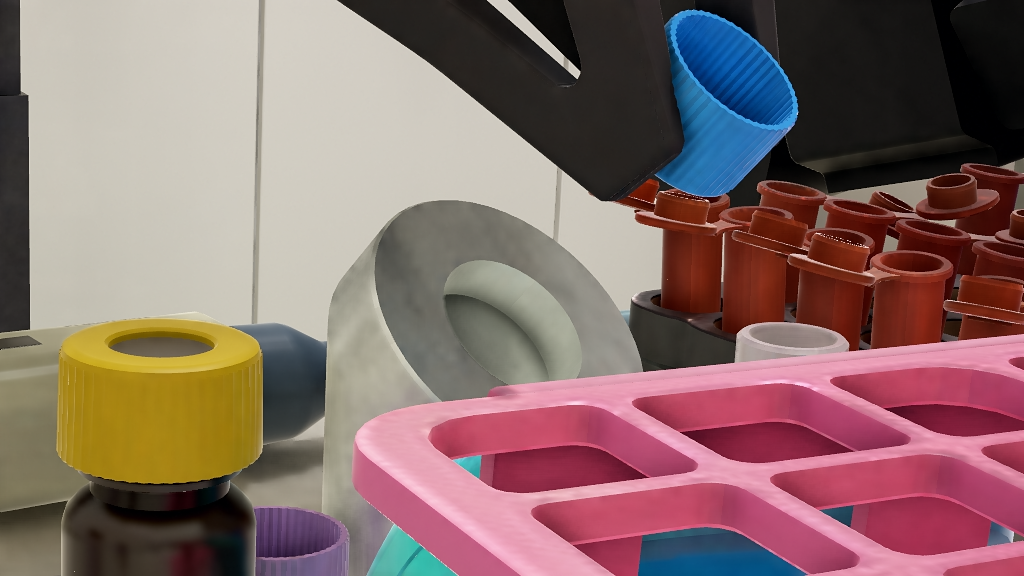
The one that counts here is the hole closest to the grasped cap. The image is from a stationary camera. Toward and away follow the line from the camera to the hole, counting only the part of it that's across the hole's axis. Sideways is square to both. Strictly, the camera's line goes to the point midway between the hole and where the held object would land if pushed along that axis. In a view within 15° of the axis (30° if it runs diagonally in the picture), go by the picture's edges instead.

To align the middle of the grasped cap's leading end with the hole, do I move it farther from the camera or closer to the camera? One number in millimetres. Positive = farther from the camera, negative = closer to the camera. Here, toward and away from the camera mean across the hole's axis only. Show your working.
Leading end at [670, 139], hole at [513, 325]
Gap along the axis ≈ 40.6 mm
Pushed straight in, it lands at [508, 316]
Its miss has a component of 3.6 px farther from the camera
Scale that way ≈ 4.18 px/mm
Offset = 3.6 / 4.18 = 0.9 mm
Final answer: -0.9
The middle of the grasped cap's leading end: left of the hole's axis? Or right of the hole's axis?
Left
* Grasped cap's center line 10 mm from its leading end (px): [715, 90]
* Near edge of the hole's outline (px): [478, 364]
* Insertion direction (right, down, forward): [-0.54, 0.59, 0.60]
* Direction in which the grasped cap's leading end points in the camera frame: [-0.54, 0.60, 0.59]
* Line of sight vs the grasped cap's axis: 60 degrees
